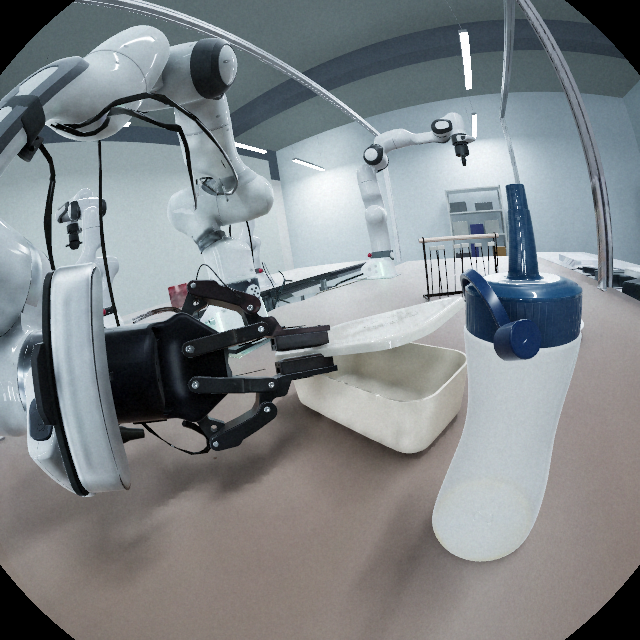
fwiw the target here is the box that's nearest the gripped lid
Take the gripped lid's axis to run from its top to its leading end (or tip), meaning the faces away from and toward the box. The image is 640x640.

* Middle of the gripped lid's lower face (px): x=361, y=334
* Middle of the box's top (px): x=370, y=357
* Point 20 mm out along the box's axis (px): x=368, y=339
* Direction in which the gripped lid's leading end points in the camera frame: [0.34, 0.94, 0.06]
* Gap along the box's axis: 29 mm
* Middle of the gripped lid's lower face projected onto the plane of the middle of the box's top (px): x=364, y=360

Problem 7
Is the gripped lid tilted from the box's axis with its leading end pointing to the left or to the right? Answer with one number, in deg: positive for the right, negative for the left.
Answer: 12

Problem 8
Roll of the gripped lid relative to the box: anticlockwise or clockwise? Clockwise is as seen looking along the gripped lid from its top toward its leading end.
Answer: Anticlockwise

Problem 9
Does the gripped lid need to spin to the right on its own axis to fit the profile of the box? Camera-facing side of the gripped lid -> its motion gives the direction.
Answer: No

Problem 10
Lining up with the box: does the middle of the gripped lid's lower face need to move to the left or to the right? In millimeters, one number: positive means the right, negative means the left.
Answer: 6

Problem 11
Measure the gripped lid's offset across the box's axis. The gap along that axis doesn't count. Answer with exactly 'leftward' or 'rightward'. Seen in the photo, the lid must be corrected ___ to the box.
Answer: rightward

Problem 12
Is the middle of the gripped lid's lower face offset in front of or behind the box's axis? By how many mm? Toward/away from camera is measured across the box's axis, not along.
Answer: Can't tell exactly from this view: somewhere between 10 mm in front and 2 mm behind. I'd look again from closer, or from another side.

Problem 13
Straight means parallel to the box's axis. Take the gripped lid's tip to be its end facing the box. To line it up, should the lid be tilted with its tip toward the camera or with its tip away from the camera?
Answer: Tilt it 8° with its tip away from the camera.

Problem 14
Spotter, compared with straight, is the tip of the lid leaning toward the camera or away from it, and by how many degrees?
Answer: Toward the camera, 8°
